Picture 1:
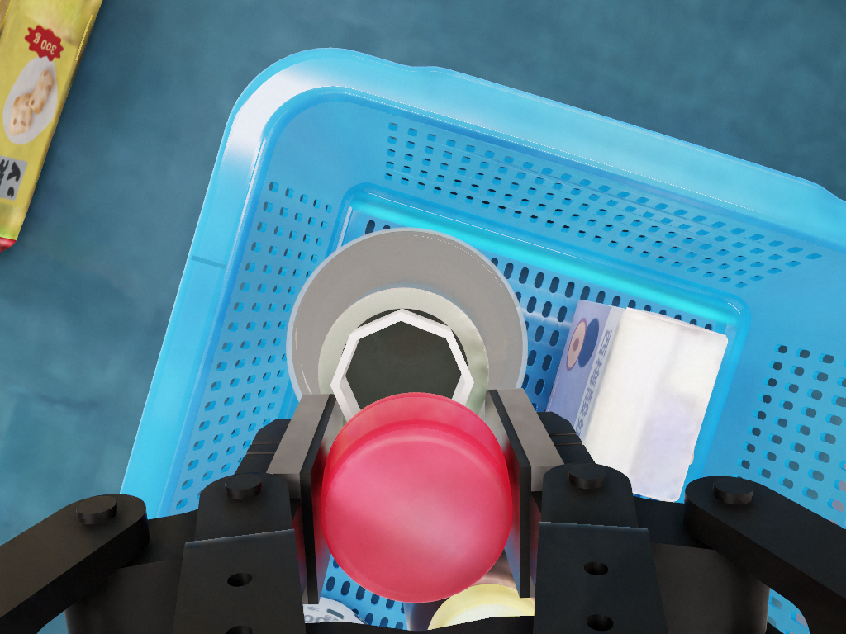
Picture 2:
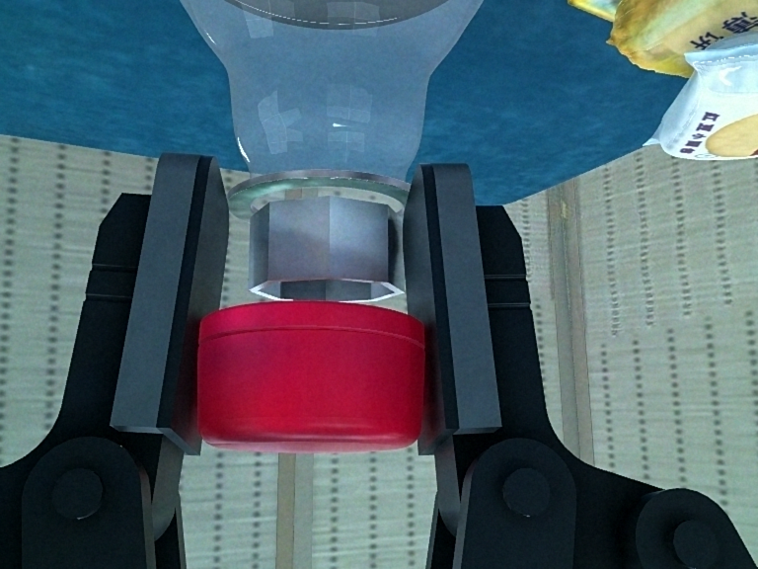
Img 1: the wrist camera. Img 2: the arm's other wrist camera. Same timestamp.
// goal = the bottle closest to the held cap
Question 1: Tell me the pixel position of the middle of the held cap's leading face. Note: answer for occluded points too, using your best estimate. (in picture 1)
(415, 479)

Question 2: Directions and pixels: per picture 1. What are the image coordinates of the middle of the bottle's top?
(402, 383)

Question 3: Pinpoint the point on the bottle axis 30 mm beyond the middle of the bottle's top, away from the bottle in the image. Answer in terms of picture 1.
(397, 414)

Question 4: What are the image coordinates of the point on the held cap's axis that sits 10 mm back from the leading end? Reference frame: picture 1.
(416, 503)

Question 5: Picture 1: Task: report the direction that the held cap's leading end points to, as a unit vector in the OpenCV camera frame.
[-0.02, -0.17, 0.99]

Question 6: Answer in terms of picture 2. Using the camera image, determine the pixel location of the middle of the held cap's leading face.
(313, 328)

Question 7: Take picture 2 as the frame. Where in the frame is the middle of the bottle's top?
(327, 291)

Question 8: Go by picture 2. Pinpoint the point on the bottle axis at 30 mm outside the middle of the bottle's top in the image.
(325, 483)

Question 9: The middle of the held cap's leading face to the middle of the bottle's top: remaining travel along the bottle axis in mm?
7.8 mm

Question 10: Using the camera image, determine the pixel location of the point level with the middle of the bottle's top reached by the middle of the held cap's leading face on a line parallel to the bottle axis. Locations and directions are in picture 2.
(314, 273)

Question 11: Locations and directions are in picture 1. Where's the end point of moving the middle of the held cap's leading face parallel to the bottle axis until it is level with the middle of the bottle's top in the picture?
(415, 468)

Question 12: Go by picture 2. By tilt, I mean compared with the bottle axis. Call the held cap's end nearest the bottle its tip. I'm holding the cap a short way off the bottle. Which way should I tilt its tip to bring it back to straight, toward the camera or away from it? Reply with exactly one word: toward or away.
toward

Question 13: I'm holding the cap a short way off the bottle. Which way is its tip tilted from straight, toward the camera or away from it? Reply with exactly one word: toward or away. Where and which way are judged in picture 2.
away

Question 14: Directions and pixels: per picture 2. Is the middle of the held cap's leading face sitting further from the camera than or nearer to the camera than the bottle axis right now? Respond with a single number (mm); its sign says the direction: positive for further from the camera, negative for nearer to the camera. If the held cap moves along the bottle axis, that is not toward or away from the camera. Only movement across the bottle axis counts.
-15.3

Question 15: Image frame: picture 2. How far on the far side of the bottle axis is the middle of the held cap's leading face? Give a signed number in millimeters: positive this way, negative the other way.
-15.3

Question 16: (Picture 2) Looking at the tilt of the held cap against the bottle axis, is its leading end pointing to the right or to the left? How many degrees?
1° right
